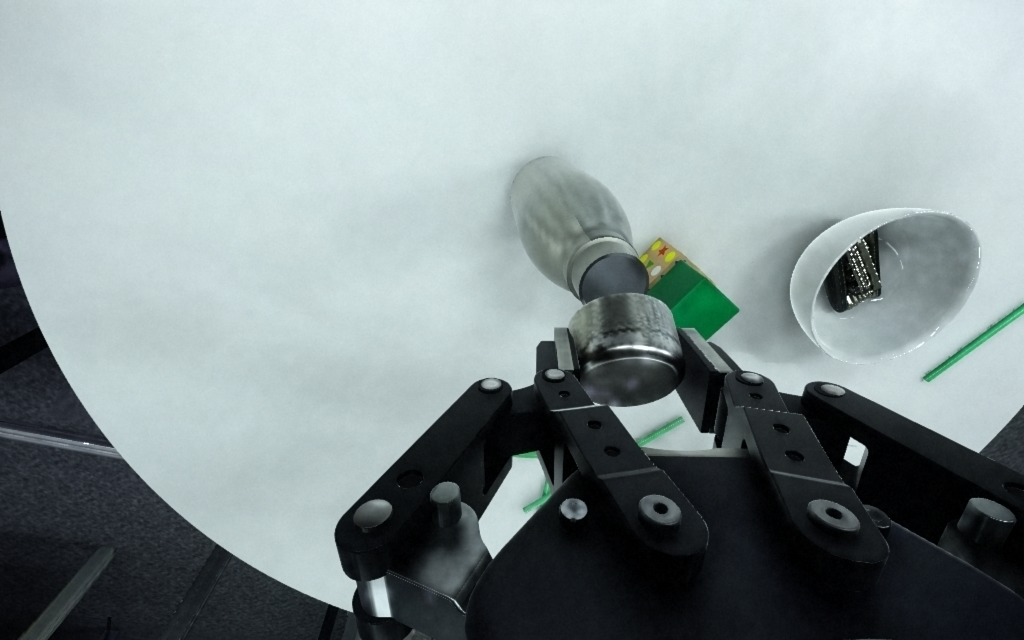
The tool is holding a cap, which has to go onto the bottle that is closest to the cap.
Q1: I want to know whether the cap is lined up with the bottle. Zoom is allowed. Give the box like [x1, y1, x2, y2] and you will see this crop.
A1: [460, 210, 690, 440]
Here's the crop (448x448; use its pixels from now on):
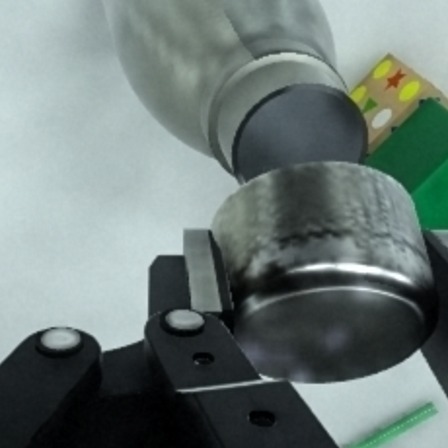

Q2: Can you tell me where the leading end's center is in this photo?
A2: (309, 223)

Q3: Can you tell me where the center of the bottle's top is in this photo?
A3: (300, 149)

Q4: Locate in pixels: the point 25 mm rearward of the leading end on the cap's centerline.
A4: (327, 332)

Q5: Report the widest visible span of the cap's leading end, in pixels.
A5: 204 px

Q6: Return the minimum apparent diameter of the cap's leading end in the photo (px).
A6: 123 px

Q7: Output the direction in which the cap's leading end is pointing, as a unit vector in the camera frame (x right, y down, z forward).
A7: [0.03, -0.77, 0.64]

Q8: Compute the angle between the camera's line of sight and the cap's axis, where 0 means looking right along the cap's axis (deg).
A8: 52°

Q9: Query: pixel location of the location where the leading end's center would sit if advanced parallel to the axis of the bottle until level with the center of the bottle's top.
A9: (270, 162)

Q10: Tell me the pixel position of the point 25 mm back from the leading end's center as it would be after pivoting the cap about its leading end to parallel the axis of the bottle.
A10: (351, 289)

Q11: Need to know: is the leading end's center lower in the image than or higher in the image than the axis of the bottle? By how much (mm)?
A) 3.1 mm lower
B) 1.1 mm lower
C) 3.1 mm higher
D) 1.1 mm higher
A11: A

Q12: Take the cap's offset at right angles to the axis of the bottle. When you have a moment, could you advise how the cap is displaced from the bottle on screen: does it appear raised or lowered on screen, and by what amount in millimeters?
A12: Lowered, 3.1 mm

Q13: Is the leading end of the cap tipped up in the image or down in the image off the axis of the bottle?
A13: Up

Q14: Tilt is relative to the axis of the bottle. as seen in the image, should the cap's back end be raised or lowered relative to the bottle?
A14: it should be raised.

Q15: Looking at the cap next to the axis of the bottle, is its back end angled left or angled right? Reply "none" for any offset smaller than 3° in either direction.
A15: Left

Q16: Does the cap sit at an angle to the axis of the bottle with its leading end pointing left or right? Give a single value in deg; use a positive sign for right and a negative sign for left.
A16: 5
